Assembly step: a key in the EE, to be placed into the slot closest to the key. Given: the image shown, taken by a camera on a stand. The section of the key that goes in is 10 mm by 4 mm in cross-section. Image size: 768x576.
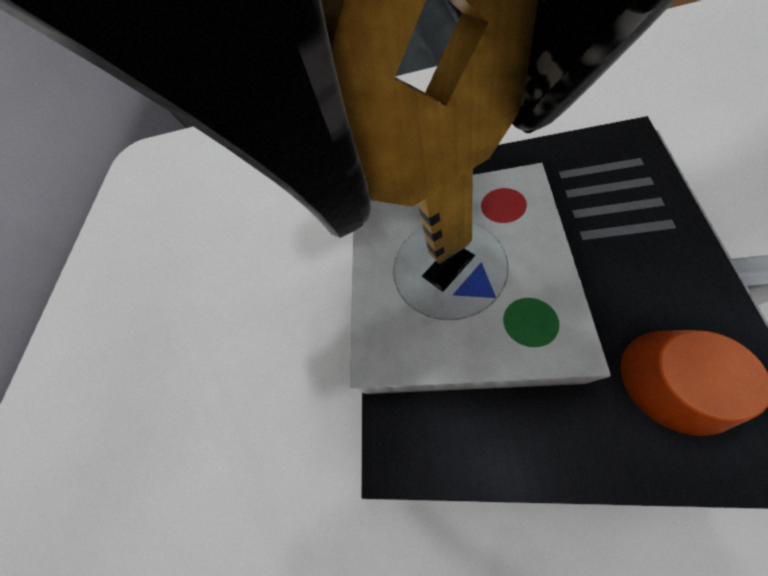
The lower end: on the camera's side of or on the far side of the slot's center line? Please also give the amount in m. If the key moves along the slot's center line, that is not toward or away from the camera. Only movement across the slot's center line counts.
0.0003 m to the camera's side
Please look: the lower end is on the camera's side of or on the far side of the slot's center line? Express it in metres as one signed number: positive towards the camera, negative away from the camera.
0.0003
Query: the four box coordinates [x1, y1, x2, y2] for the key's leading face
[431, 239, 470, 266]
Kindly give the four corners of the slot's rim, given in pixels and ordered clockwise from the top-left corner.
[453, 244], [472, 255], [442, 288], [424, 275]
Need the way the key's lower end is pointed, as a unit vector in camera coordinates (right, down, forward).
[0.25, 0.46, 0.85]
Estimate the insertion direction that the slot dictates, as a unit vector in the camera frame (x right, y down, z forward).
[0.22, 0.40, 0.89]
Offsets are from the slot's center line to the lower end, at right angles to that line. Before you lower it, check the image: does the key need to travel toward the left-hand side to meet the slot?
Yes
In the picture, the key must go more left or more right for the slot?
More left
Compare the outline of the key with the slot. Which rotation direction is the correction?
Counterclockwise
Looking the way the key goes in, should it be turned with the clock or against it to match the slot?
Against it
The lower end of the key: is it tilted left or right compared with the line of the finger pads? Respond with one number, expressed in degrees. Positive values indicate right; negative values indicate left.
4
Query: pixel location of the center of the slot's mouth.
[448, 265]
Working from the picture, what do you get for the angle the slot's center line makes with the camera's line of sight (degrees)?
27
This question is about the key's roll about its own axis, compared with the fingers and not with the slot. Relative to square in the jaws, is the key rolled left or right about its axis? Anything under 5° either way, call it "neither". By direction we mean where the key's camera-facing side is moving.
neither
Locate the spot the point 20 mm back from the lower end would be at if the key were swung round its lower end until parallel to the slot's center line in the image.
[448, 198]
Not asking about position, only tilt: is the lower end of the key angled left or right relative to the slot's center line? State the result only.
right
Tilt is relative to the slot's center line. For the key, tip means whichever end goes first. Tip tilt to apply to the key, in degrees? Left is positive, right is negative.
+2°
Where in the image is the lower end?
[450, 252]
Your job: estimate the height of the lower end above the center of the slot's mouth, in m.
0.0074
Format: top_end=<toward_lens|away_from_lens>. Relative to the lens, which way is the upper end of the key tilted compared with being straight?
top_end=away_from_lens
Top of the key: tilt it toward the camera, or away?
Toward
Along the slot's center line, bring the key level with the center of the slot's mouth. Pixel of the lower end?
[451, 266]
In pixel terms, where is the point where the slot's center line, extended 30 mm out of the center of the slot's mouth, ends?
[443, 187]
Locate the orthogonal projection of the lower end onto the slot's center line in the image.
[447, 252]
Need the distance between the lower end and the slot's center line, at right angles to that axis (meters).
0.0009
